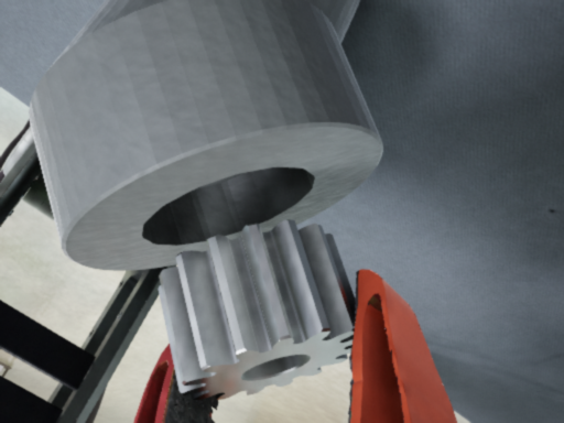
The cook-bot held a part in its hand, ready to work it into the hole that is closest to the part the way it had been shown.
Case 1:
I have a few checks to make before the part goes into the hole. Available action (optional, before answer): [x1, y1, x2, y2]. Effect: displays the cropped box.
[80, 100, 380, 400]
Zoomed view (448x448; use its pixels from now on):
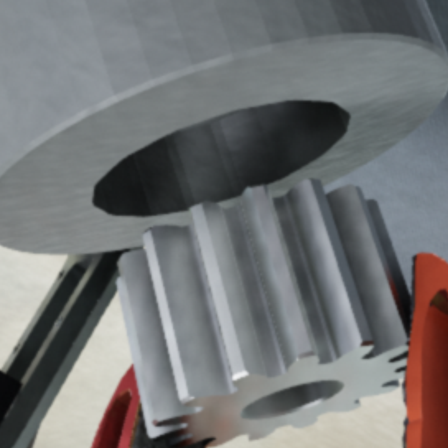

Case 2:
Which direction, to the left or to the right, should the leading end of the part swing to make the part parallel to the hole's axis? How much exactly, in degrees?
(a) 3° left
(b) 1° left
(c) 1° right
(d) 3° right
a

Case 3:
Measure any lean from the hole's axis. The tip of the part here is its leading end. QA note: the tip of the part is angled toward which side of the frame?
Right

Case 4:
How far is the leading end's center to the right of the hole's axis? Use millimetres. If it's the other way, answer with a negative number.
-0.4

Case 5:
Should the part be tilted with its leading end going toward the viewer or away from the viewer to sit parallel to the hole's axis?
toward

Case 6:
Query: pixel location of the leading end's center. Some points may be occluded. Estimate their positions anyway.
[249, 245]

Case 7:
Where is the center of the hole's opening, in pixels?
[224, 163]

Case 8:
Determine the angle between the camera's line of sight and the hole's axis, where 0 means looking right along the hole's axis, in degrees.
72°

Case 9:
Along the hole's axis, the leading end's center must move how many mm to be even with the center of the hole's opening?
14.1 mm

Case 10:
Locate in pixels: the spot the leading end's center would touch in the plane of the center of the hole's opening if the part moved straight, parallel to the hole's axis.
[221, 164]
